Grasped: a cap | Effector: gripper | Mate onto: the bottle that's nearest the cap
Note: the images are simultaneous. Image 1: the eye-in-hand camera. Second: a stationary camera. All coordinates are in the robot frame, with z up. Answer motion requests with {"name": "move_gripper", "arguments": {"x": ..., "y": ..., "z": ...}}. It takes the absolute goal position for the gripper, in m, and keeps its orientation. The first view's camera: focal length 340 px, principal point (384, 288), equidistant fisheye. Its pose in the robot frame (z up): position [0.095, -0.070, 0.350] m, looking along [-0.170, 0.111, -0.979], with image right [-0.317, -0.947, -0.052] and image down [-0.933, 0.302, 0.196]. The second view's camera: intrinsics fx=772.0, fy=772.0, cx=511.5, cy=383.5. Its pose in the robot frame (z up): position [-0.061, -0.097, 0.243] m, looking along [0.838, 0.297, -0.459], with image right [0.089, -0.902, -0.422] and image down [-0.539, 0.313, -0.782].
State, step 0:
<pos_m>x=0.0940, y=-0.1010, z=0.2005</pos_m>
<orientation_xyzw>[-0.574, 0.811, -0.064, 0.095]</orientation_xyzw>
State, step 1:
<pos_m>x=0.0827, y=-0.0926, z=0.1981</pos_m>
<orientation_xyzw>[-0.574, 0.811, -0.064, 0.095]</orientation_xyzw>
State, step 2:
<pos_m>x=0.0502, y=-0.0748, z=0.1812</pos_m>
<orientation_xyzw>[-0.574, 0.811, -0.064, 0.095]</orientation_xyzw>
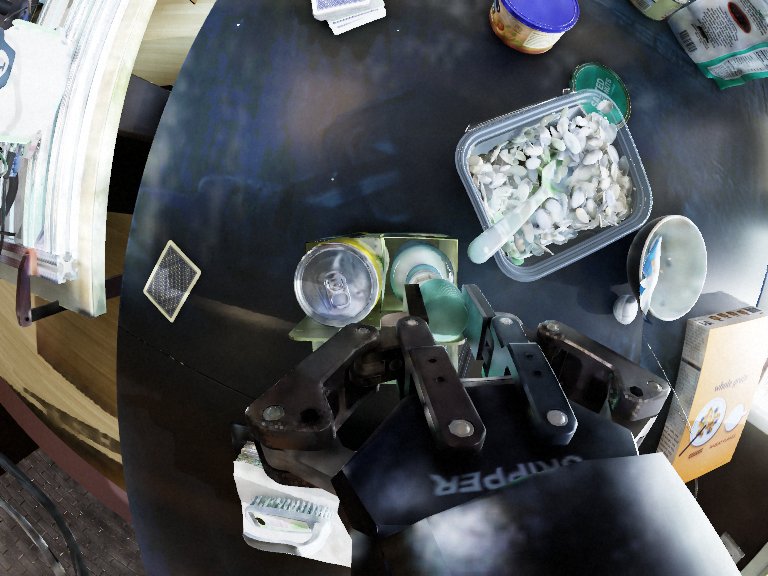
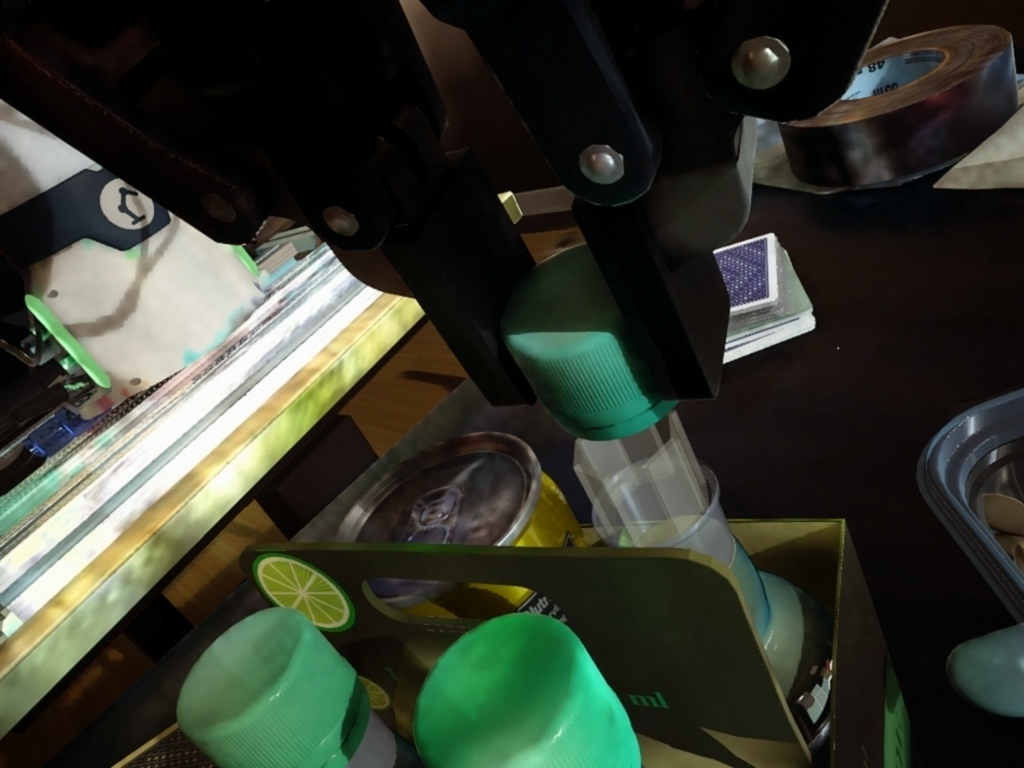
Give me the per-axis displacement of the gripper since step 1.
x=-0.0325, y=0.0178, z=-0.0169
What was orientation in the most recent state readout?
[-0.574, 0.811, -0.064, 0.095]
